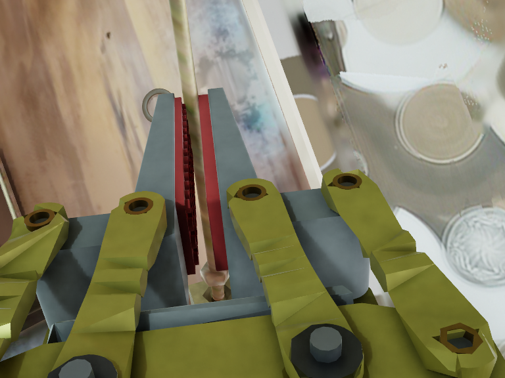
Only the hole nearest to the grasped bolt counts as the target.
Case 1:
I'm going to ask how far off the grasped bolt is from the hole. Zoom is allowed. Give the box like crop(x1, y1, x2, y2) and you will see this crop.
crop(120, 180, 280, 340)
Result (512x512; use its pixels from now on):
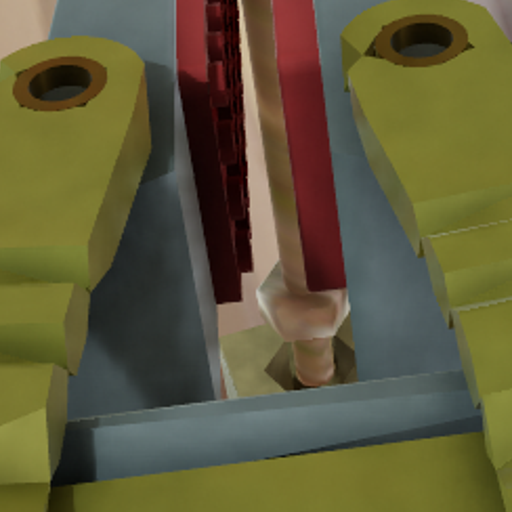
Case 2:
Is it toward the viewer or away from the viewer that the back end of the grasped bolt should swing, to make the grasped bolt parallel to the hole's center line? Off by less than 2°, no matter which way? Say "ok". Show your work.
Leading end at [315, 372]
50 mm back along its center line: [268, 34]
If it were straight, that would be at [257, 8]
The difference has a component of 25.1 px toward the viewer
At about 4.86 px/mm, that's 25.1 / 4.86 = 5.2 mm
Its back end leans asin(5.2 / 50) = 6° that way, so its leading end points away from the viewer
So: away
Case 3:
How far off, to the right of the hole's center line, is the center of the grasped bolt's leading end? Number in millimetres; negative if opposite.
0.3
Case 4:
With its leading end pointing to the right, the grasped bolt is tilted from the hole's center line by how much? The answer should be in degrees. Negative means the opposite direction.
-1
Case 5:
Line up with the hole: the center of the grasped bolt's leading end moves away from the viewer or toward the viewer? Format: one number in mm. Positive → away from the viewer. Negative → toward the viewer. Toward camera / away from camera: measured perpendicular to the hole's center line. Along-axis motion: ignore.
3.4
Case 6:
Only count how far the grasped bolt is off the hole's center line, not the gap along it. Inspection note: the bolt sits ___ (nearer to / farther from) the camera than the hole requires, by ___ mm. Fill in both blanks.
Nearer to, 3.4 mm
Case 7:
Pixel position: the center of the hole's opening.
[312, 363]
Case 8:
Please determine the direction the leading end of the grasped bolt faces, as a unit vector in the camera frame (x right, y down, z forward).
[0.06, 0.80, 0.60]
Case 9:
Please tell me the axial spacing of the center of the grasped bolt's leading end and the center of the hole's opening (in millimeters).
1.4
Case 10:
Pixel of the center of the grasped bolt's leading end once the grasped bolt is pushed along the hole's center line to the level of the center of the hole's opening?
[317, 381]
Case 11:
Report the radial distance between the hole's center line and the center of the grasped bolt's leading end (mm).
3.4
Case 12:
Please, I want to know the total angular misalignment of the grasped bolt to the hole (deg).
6
